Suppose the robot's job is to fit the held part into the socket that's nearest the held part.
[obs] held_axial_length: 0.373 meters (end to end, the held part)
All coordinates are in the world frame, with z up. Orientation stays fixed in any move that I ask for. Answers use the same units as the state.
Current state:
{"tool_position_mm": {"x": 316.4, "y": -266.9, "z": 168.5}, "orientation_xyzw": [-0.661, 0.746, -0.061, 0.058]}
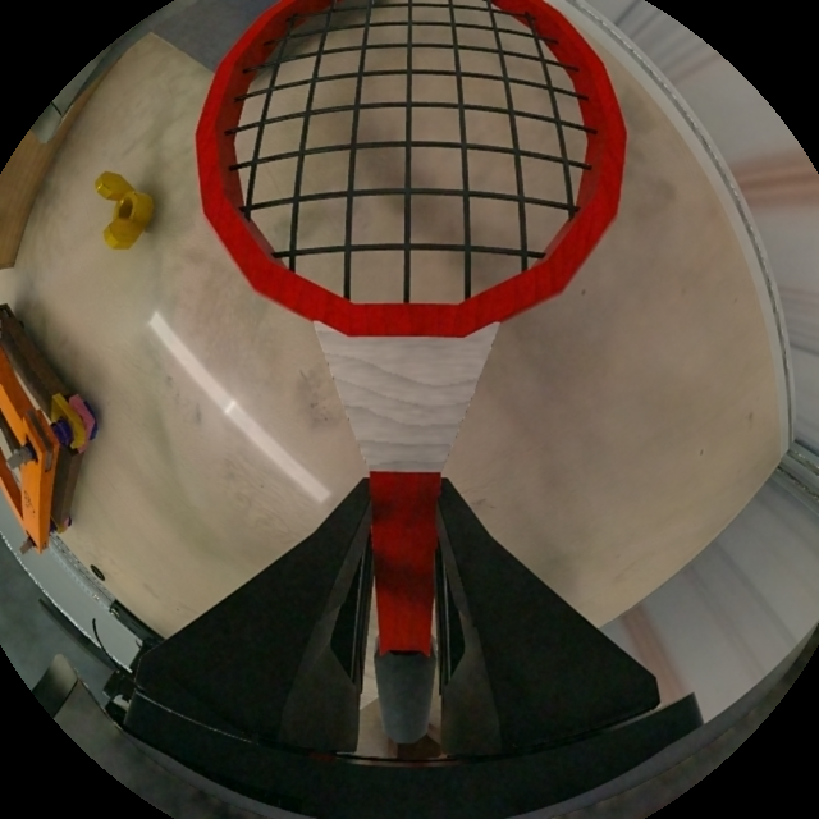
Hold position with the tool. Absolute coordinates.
{"x": 316.4, "y": -266.9, "z": 168.5}
